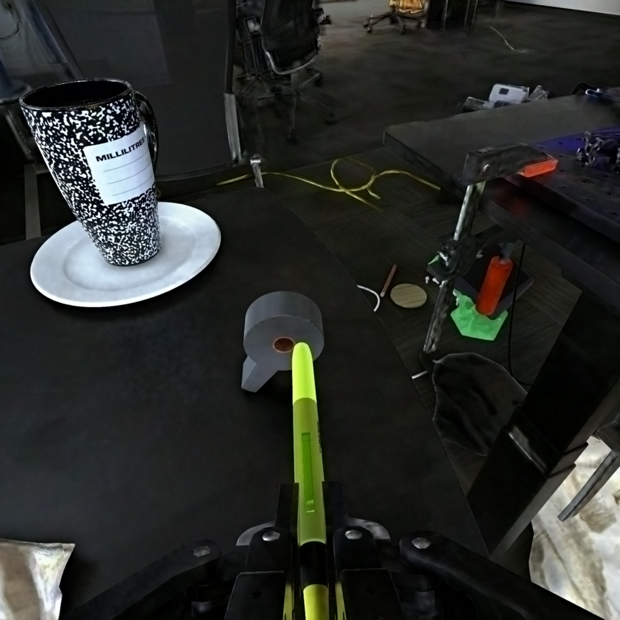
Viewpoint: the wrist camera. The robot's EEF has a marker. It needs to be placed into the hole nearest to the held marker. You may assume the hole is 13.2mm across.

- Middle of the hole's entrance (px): (284, 344)
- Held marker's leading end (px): (301, 347)
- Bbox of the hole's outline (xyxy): [274, 338, 293, 351]
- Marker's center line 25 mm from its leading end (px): (303, 373)
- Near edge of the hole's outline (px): (283, 338)
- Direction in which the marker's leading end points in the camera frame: [-0.05, -0.52, 0.85]
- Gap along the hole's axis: 17.8 mm
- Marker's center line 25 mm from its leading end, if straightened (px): (303, 379)
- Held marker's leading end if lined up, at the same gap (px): (284, 365)
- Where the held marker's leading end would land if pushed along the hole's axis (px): (300, 327)
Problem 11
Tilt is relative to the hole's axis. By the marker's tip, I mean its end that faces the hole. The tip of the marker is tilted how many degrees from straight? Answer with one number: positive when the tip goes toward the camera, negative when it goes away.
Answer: -11°
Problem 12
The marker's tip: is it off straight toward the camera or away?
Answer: Away, by 11°.
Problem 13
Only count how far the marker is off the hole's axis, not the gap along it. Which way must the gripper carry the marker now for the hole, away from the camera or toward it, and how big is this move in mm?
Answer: Away from the camera, 16.0 mm.
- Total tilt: 11°
